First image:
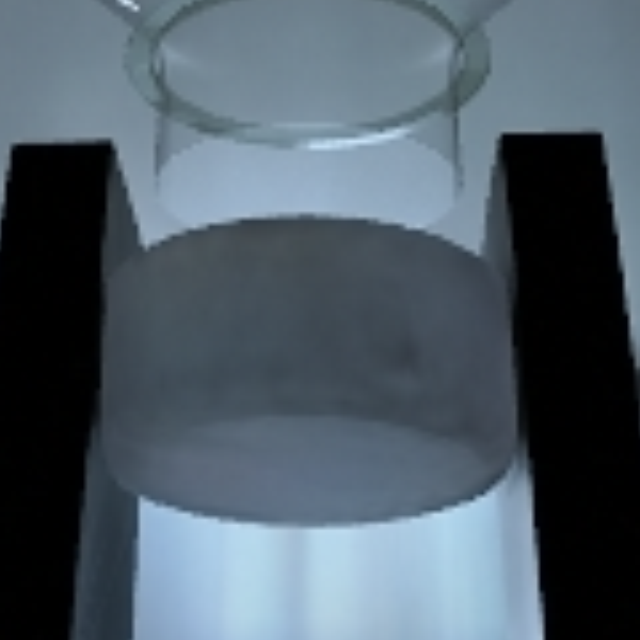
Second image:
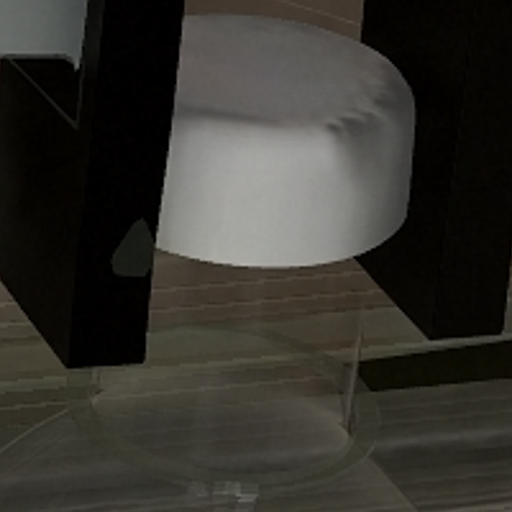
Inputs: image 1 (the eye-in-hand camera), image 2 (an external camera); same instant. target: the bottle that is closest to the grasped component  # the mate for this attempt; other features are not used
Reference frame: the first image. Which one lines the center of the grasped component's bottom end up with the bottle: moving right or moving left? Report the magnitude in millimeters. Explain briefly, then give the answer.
Leading end at [305, 306], bottle at [307, 192]
Gap along the axis ≈ 9.4 mm
Pushed straight on, it lands at [305, 181]
Its miss has a component of 1.8 px left
Scale that way ≈ 13.78 px/mm
Offset = 1.8 / 13.78 = 0.1 mm
=> right, 0.1 mm
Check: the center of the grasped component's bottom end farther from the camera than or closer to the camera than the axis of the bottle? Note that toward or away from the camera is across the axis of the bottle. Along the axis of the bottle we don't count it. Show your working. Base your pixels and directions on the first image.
The first image: leading end at [305, 306], bottle at [307, 192]
The second image: leading end at [242, 196], bottle at [237, 302]
Let g be the gap along the axis, d the offset away from the first image's camera, and s the offset to the right in the first image
s ≈ -0.1 mm
In the first image it looks 7.8 mm out along the axis: 0.91 g + 0.4 d = 7.8
In the second image it looks 9.0 mm out along the axis: 0.87 g - 0.46 d + 0.19 s = 9.0
Solving: g = 9.4 mm, d = -1.9 mm
=> closer
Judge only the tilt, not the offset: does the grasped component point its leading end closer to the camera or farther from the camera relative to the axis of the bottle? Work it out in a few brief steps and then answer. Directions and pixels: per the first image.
If it were straight, the grasped component would be seen about 71° from end-on
It's seen about 67° from end-on
Its rear end leans 71 - 67 = 4° closer to the camera, so its leading end points farther from the camera
=> farther
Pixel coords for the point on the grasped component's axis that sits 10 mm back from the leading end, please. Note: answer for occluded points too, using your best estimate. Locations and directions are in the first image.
[305, 449]
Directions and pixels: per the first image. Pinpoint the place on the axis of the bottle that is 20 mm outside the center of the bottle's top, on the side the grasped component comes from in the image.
[308, 469]
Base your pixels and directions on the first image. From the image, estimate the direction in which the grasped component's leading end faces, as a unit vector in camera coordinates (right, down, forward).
[0.02, -0.83, 0.55]
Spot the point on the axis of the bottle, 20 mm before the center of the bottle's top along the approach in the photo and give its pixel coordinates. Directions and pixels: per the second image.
[266, 98]
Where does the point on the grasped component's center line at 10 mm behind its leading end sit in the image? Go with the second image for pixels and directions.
[253, 89]
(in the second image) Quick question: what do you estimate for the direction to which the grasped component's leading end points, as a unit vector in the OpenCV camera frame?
[-0.10, 0.87, 0.49]
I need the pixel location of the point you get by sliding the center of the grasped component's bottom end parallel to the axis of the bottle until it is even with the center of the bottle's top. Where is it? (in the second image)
[228, 291]
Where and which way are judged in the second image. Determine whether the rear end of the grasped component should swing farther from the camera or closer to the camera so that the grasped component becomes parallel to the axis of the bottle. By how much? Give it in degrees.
closer, 4°
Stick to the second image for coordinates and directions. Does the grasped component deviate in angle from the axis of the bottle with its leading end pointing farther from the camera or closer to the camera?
closer
